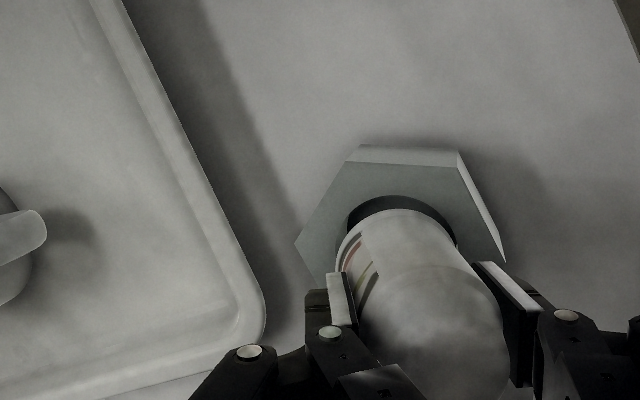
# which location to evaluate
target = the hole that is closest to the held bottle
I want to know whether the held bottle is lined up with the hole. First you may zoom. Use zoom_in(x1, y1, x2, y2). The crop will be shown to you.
zoom_in(270, 130, 540, 400)
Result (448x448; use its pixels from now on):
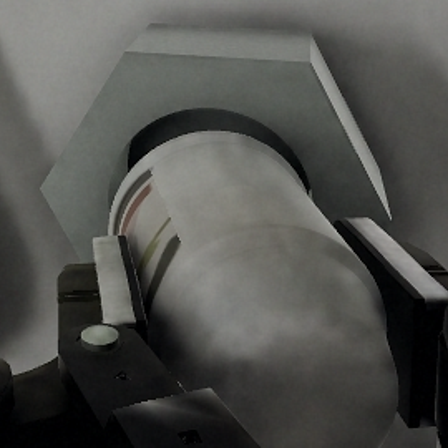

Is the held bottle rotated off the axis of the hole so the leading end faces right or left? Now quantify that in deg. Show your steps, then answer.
Leading end at [208, 226]
50 mm back along its center line: [266, 339]
If it were straight, that would be at [177, 349]
The difference has a component of 83.4 px right
At about 6.32 px/mm, that's 83.4 / 6.32 = 13.2 mm
Its tail end leans asin(13.2 / 50) = 15° that way, so its leading end points left
Answer: Left, 15 degrees

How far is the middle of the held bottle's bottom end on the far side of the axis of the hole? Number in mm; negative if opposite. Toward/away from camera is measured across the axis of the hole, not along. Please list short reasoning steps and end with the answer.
Leading end at [208, 226], hole at [207, 205]
Gap along the axis ≈ 7.5 mm
Pushed straight in, it lands at [212, 213]
Its miss has a component of 6.2 px farther from the camera
Scale that way ≈ 4.08 px/mm
Offset = 6.2 / 4.08 = 1.5 mm
Answer: 1.5

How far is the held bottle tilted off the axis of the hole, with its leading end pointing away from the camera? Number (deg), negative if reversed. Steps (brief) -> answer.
Leading end at [208, 226]
50 mm back along its center line: [266, 339]
If it were straight, that would be at [177, 349]
The difference has a component of 28.9 px closer to the camera
At about 5.38 px/mm, that's 28.9 / 5.38 = 5.4 mm
Its tail end leans asin(5.4 / 50) = 6° that way, so its leading end points farther from the camera
Answer: 6
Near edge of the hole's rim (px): [232, 111]
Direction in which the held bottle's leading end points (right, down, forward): [-0.04, -0.24, 0.97]
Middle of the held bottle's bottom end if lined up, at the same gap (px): [204, 219]
